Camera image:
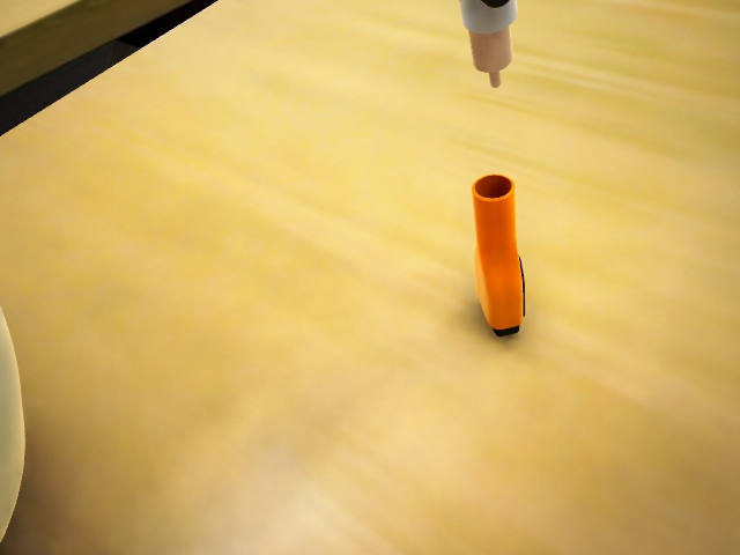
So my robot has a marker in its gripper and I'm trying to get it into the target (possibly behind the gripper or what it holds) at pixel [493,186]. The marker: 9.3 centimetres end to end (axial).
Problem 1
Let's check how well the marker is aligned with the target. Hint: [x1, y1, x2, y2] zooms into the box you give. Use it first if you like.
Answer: [330, 0, 680, 350]
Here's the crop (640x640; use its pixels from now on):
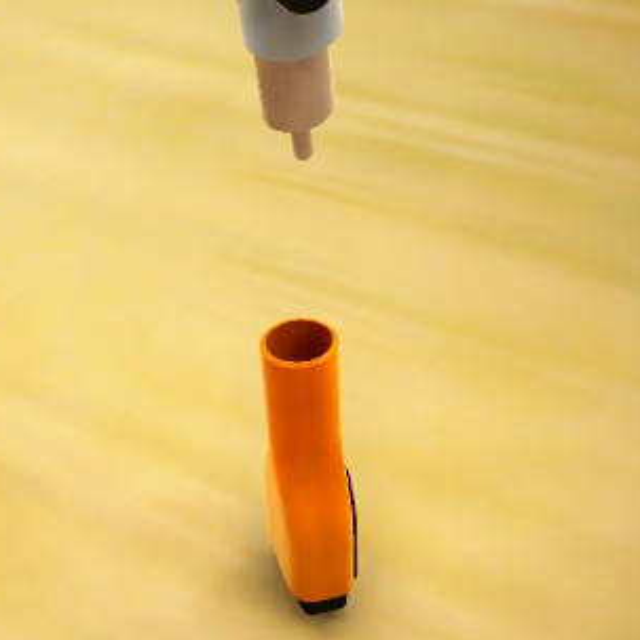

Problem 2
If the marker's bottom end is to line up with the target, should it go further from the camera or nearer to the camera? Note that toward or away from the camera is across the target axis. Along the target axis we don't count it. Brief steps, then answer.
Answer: Lower end at (304, 158), target at (298, 340)
Gap along the axis ≈ 29.0 mm
Pushed straight in, it lands at (313, 354)
Its miss has a component of 14.3 px nearer to the camera
Scale that way ≈ 4.88 px/mm
Offset = 14.3 / 4.88 = 2.9 mm
So: further

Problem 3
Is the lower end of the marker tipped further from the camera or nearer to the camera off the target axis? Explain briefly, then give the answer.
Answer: If it were straight, the marker would be seen about 58° from end-on
It's seen about 48° from end-on
Its back end leans 58 - 48 = 10° nearer to the camera, so its lower end points further from the camera
So: further

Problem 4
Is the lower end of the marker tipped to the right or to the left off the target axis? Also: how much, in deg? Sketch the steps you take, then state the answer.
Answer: Lower end at (304, 158)
10 mm back along its center line: (294, 88)
If it were straight, that would be at (300, 77)
The difference has a component of 6.5 px to the left
At about 9.43 px/mm, that's 6.5 / 9.43 = 0.7 mm
Its back end leans asin(0.7 / 10) = 4° that way, so its lower end points to the right
So: 4 degrees right
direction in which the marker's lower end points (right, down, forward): [0.25, 0.53, 0.81]
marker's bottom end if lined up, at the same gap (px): (288, 146)
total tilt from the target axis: 11 degrees
